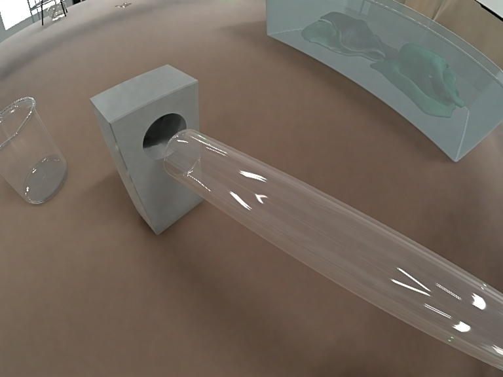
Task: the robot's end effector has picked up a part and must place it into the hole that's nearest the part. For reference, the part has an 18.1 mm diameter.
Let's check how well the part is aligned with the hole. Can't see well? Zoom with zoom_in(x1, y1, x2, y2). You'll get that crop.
zoom_in(110, 40, 390, 320)
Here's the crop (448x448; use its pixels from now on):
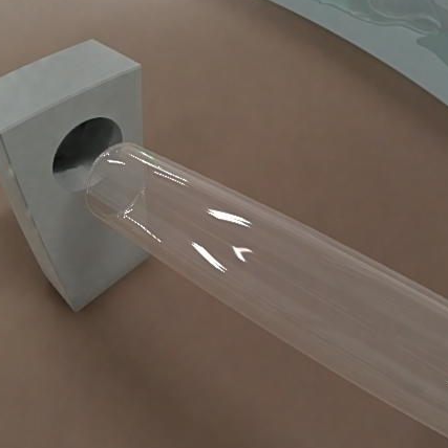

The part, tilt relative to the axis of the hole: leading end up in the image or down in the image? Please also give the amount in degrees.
8 degrees down

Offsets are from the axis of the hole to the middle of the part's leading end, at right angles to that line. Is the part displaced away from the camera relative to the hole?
Yes

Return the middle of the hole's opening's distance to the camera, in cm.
8.8 cm

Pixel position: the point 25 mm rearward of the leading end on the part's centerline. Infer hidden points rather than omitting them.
[202, 229]

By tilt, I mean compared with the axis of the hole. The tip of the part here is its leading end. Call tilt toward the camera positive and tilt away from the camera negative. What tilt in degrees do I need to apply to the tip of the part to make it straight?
+9°

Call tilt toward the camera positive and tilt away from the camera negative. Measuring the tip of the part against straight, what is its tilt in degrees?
-9°

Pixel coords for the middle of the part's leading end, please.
[117, 181]

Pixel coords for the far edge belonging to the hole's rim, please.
[108, 172]

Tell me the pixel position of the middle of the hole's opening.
[88, 155]

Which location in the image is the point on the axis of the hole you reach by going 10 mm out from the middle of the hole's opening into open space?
[114, 178]

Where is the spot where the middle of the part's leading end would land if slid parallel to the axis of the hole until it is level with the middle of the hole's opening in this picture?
[95, 161]

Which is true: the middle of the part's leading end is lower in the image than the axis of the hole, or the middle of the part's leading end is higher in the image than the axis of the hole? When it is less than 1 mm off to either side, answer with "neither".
neither

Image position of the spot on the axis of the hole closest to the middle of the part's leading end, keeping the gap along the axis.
[111, 175]
